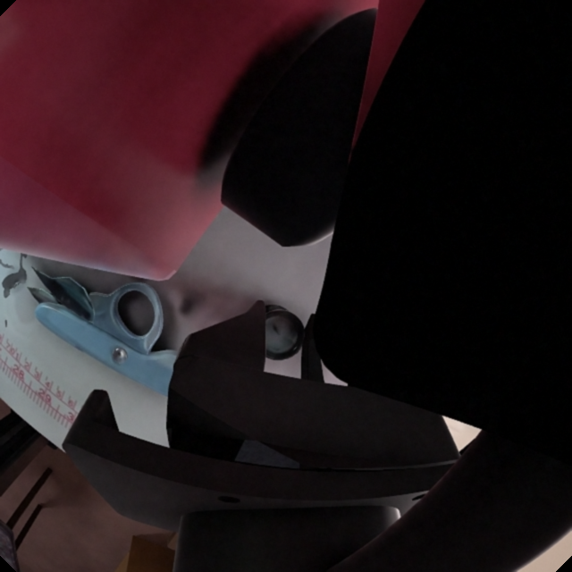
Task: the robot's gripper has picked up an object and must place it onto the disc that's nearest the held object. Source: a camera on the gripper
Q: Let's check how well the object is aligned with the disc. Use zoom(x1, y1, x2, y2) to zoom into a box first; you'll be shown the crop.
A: zoom(210, 280, 310, 380)
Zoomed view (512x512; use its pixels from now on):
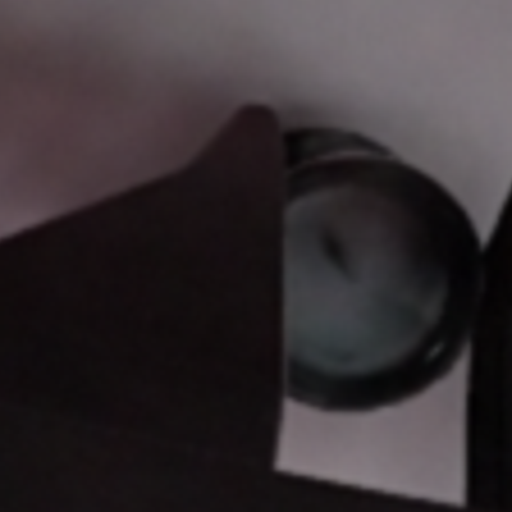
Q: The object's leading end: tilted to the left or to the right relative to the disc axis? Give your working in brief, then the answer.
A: Leading end at [353, 282]
10 mm back along its center line: [367, 302]
If it were straight, that would be at [380, 298]
The difference has a component of 12.7 px to the left
At about 10.1 px/mm, that's 12.7 / 10.1 = 1.3 mm
Its back end leans asin(1.3 / 10) = 7° that way, so its leading end points to the right
So: right
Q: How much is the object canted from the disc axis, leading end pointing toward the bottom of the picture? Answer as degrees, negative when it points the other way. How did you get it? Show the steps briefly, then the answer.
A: Leading end at [353, 282]
10 mm back along its center line: [367, 302]
If it were straight, that would be at [380, 298]
The difference has a component of 2.9 px toward the bottom of the picture
At about 10.24 px/mm, that's 2.9 / 10.24 = 0.3 mm
Its back end leans asin(0.3 / 10) = 2° that way, so its leading end points toward the top of the picture
So: -2
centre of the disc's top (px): [321, 259]
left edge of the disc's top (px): [191, 263]
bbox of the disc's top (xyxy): [193, 130, 443, 385]
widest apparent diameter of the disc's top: 258 px
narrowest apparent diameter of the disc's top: 248 px
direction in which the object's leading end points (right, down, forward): [-0.16, -0.01, 0.99]
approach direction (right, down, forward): [-0.28, 0.01, 0.96]
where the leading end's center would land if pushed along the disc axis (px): [318, 260]
